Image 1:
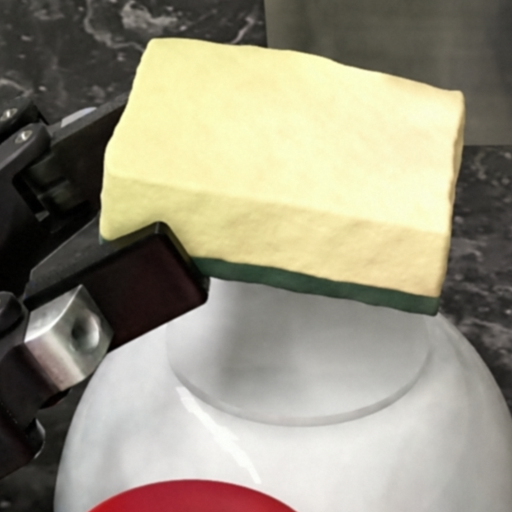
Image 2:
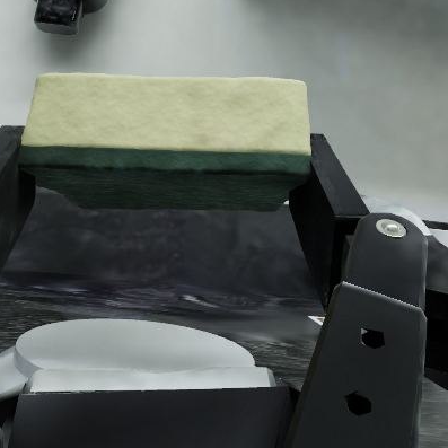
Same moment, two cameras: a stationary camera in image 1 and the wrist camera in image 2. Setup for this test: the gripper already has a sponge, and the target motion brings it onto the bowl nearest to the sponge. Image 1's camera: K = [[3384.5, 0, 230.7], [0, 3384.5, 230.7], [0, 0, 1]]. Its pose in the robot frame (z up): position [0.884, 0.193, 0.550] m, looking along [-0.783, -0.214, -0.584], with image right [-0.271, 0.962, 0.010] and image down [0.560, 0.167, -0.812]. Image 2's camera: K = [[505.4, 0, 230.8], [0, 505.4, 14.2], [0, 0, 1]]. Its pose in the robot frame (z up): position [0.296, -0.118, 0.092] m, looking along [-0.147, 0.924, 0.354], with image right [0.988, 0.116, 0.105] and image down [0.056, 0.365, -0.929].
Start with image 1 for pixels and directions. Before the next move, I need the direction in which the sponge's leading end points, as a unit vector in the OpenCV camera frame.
[-0.13, 0.84, 0.52]
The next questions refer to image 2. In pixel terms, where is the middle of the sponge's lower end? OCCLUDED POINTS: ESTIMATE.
(169, 198)
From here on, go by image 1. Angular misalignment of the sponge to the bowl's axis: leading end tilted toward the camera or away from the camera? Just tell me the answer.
toward
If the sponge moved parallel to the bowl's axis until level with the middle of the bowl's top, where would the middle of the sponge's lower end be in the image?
(278, 341)
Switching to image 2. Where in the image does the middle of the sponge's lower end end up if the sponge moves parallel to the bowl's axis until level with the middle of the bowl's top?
(147, 352)
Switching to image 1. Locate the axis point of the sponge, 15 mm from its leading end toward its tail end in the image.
(290, 157)
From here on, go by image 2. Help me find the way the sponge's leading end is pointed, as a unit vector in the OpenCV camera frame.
[-0.02, 0.89, -0.45]
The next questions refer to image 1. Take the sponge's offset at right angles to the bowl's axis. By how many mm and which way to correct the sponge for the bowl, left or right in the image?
4.4 mm right
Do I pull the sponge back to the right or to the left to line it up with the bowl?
right
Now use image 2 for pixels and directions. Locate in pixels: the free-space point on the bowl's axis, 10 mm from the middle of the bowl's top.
(145, 304)
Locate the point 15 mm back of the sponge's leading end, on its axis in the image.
(173, 145)
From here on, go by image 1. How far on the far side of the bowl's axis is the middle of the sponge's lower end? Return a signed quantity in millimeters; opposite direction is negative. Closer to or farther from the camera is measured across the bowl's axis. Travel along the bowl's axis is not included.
-2.6
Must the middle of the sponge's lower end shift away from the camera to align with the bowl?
yes
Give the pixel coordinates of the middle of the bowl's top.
(297, 335)
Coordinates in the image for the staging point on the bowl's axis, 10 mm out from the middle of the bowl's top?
(298, 302)
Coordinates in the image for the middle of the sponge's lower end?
(281, 211)
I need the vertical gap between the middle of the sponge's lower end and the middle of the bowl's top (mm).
38.1
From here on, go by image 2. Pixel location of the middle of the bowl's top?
(138, 346)
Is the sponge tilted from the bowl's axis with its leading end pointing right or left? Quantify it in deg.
4° right
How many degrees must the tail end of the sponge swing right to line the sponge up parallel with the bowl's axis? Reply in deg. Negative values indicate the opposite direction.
4
